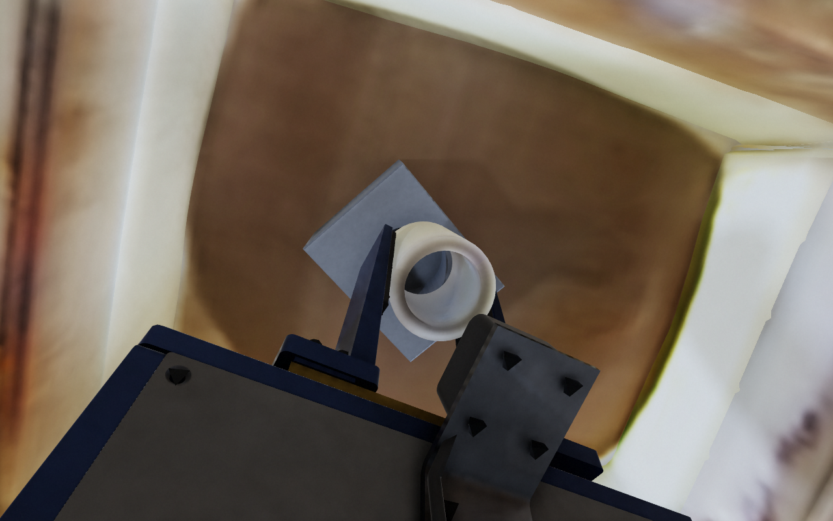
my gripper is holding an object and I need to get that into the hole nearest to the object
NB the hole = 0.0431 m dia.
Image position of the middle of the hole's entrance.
(408,266)
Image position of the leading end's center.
(421,264)
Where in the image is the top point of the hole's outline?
(408,226)
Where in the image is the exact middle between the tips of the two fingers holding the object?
(426,272)
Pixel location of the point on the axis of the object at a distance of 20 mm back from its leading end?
(430,273)
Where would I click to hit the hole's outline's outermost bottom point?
(408,303)
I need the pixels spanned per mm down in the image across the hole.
1.8
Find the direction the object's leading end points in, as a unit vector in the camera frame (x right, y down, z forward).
[-0.17, -0.20, 0.96]
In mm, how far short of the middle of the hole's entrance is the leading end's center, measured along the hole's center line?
22.4 mm
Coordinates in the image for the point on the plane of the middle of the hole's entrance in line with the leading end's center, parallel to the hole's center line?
(418,253)
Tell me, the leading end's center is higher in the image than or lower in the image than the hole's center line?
higher
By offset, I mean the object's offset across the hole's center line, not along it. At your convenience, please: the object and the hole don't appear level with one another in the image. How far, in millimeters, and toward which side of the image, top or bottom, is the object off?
Toward the top, 7.0 mm
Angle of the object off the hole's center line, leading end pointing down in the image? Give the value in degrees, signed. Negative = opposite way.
3
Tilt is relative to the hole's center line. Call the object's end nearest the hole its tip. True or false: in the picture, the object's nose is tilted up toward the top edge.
False
